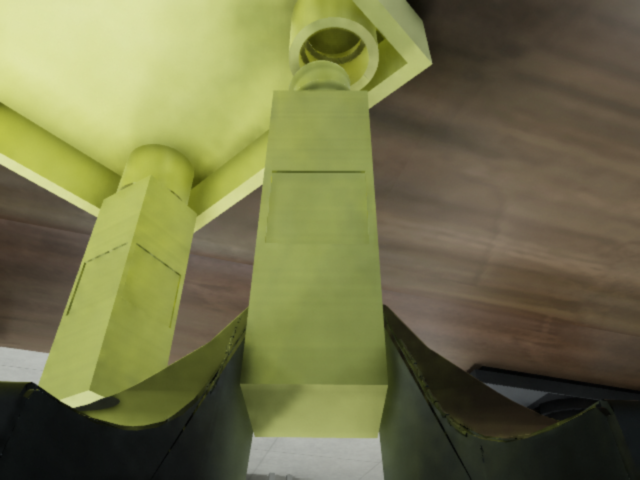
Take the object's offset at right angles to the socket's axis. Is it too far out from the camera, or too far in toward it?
Too far out from the camera, 9.1 mm.
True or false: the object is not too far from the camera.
False
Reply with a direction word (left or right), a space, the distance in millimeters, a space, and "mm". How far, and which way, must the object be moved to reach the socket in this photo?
right 4.3 mm
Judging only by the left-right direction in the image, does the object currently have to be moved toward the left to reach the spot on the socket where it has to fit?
No
